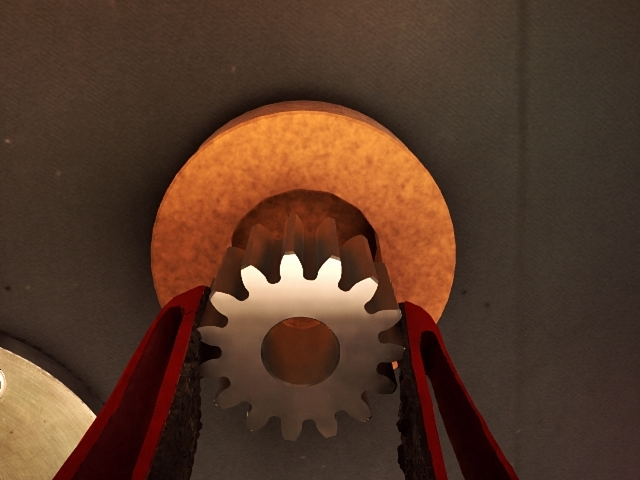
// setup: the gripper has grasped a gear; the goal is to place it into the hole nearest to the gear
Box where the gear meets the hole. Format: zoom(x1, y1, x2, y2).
zoom(130, 120, 480, 470)
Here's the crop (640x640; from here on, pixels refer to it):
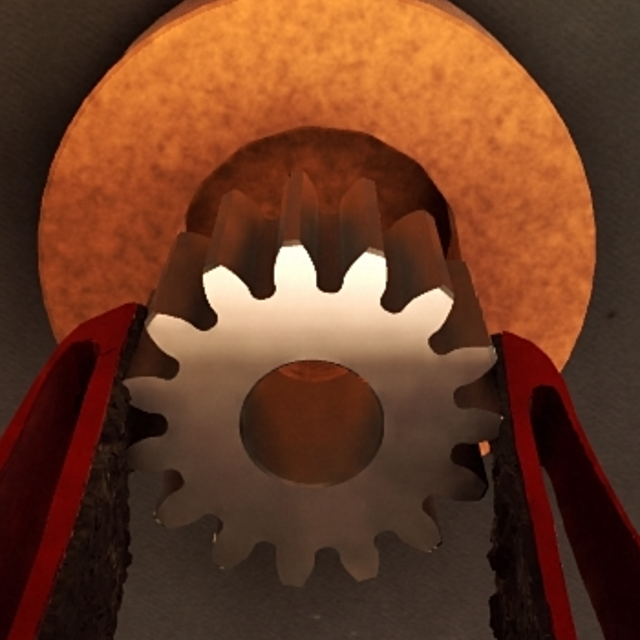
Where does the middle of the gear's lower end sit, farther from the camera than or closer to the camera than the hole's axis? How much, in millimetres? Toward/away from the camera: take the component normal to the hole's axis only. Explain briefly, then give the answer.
Leading end at [314, 327], hole at [318, 266]
Gap along the axis ≈ 32.0 mm
Pushed straight in, it lands at [313, 245]
Its miss has a component of 20.6 px closer to the camera
Scale that way ≈ 6.08 px/mm
Offset = 20.6 / 6.08 = 3.4 mm
Final answer: closer, 3.4 mm
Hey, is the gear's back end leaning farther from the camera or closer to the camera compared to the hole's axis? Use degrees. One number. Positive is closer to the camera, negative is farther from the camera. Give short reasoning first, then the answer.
If it were straight, the gear would be seen about 23° from end-on
It's seen about 24° from end-on
Its back end leans 24 - 23 = 1° farther from the camera, so its leading end points closer to the camera
Final answer: -1
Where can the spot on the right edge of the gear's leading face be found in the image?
[478, 325]
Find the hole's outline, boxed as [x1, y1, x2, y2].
[176, 126, 462, 395]
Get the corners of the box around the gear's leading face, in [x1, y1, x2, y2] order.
[150, 172, 477, 471]
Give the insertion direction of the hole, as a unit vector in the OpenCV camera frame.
[-0.03, -0.31, 0.95]
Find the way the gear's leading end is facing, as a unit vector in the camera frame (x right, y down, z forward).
[-0.02, -0.33, 0.94]
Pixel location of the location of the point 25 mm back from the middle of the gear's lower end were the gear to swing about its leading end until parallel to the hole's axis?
[315, 419]
